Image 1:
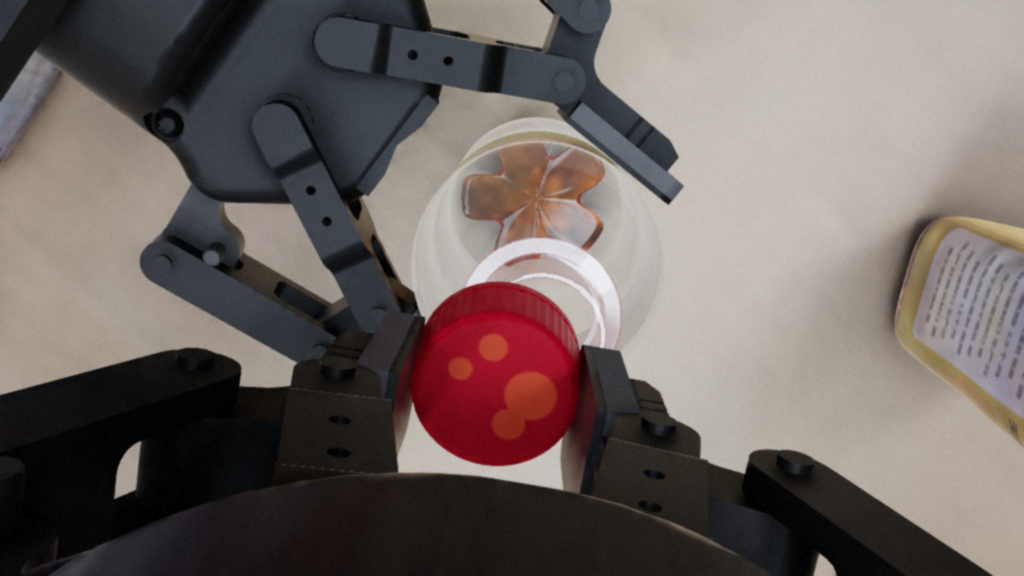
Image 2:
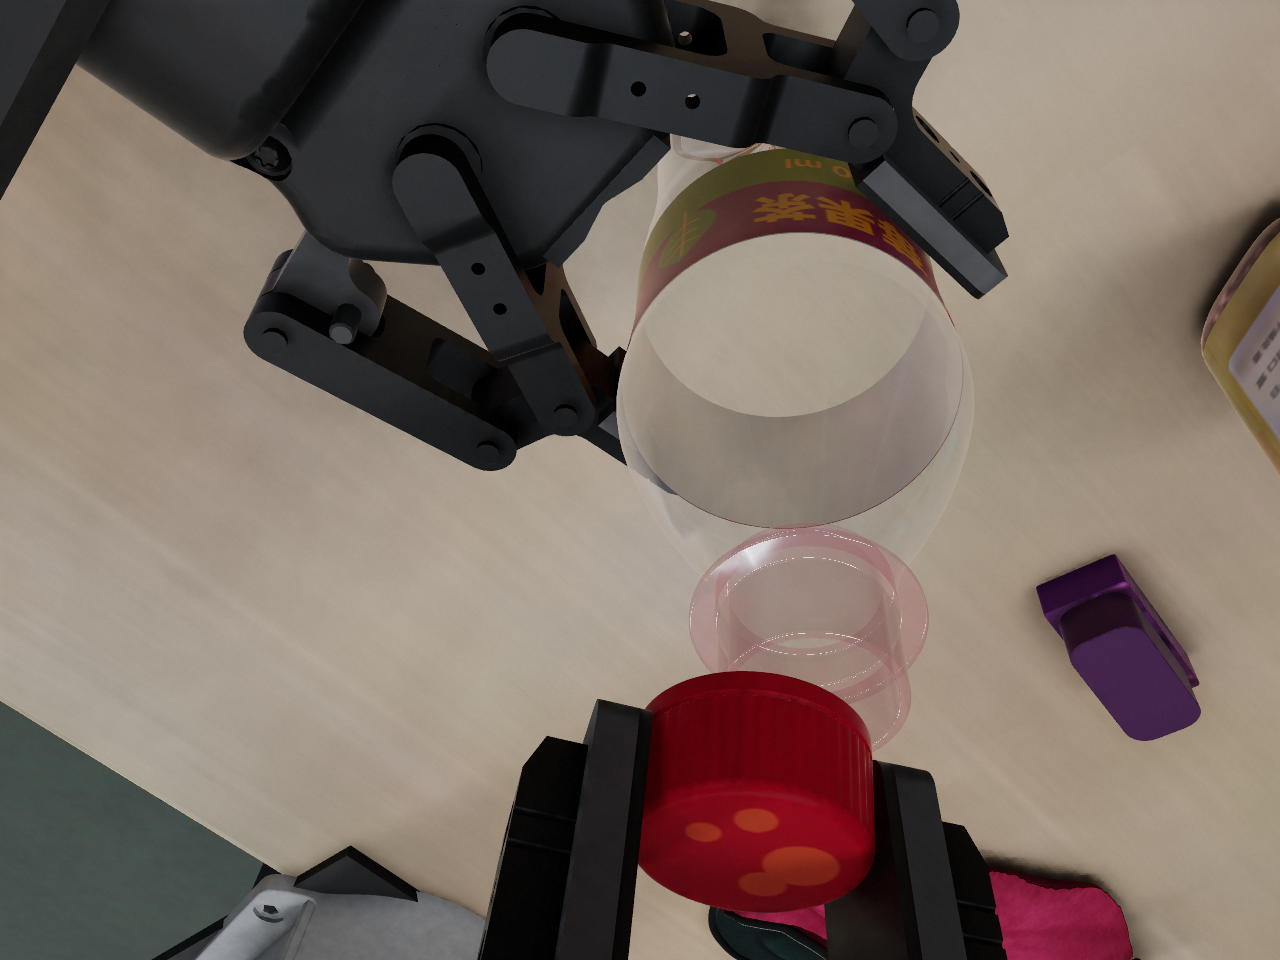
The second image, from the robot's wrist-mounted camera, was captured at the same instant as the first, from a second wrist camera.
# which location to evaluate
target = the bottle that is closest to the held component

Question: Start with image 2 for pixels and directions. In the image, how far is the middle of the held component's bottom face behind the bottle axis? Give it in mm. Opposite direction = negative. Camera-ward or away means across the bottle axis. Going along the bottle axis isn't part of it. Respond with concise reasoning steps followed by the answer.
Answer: Image 2: leading end at x=752, y=742, bottle at x=812, y=703
Image 1: leading end at x=499, y=357, bottle at x=540, y=336
Let g be the gap along the axis, d the offset away from image 2's camera, and s the offset to the right in image 2
s ≈ -7.7 mm
In image 2 it looks 4.7 mm out along the axis: 0.73 g + 0.68 d + 0.02 s = 4.7
In image 1 it looks 4.1 mm out along the axis: 0.25 g + 0.95 d - 0.17 s = 4.1
Solving: g = 5.2 mm, d = 1.6 mm
Answer: +1.6

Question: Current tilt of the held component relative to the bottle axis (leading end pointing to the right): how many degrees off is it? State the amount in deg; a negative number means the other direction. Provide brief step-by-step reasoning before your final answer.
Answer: Leading end at x=752, y=742
10 mm back along its center line: x=749, y=813
If it were straight, that would be at x=751, y=807
The difference has a component of 2.7 px to the left
At about 8.44 px/mm, that's 2.7 / 8.44 = 0.3 mm
Its back end leans asin(0.3 / 10) = 2° that way, so its leading end points to the right
Answer: +2

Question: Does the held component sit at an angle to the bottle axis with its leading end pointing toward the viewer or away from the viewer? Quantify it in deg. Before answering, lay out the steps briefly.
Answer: If it were straight, the held component would be seen about 49° from end-on
It's seen about 56° from end-on
Its back end leans 56 - 49 = 7° away from the viewer, so its leading end points toward the viewer
Answer: Toward, 7°
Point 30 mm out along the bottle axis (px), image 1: x=538, y=383
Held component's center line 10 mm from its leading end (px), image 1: x=495, y=379
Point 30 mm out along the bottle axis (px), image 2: x=822, y=913
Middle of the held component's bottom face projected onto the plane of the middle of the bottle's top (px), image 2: x=752, y=711
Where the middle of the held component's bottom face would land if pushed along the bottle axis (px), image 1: x=500, y=349

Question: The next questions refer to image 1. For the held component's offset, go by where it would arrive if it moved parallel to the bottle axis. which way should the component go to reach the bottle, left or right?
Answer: right

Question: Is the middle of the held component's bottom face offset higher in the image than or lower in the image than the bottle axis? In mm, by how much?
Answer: Lower, 2.6 mm

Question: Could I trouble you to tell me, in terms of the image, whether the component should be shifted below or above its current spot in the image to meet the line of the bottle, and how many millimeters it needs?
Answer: Above, 2.6 mm
